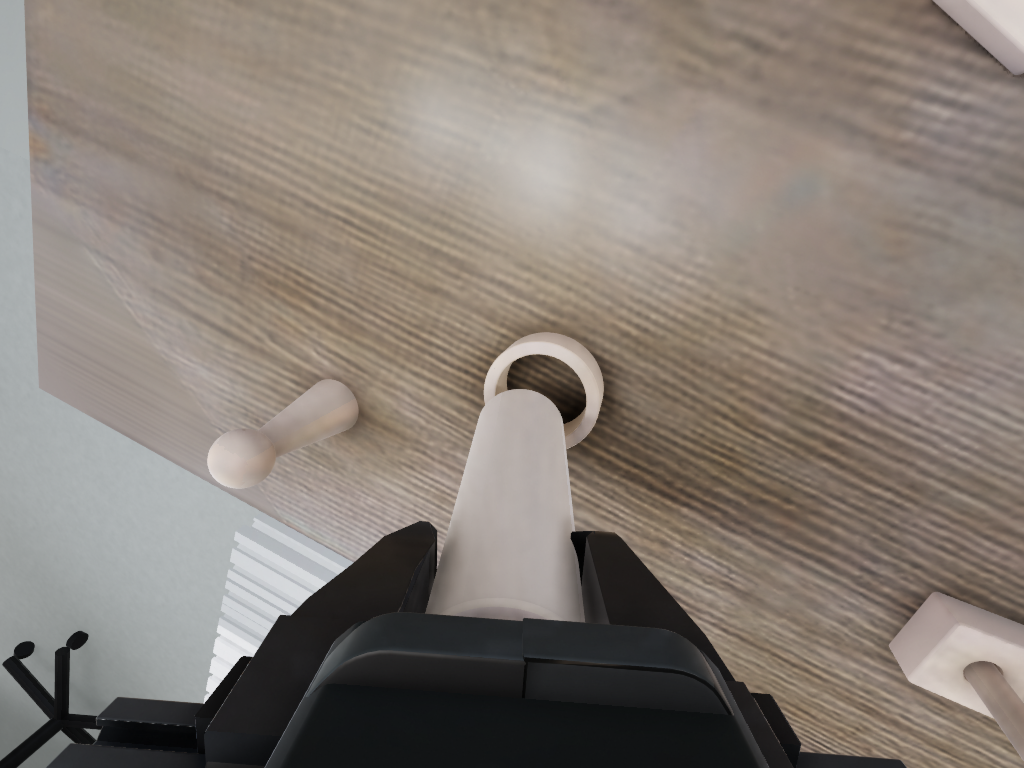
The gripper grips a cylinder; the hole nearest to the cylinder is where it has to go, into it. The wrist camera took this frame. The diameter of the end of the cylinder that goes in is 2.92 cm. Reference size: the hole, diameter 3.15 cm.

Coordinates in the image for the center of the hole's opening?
[539, 399]

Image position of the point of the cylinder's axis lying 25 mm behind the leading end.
[517, 467]

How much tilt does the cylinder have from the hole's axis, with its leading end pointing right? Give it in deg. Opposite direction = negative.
-12

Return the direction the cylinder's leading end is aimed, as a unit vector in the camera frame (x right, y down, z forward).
[0.05, -0.36, 0.93]

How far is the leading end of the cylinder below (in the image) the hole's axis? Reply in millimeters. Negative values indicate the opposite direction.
9.0

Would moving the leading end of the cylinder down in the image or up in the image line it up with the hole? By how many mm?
9.0 mm up

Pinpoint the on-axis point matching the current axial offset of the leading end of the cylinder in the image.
[536, 405]

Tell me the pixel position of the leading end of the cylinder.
[520, 428]

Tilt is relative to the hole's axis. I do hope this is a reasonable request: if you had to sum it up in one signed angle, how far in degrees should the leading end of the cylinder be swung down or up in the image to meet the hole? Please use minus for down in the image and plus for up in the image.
-3°

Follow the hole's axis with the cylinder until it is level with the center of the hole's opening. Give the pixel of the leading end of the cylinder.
[524, 422]
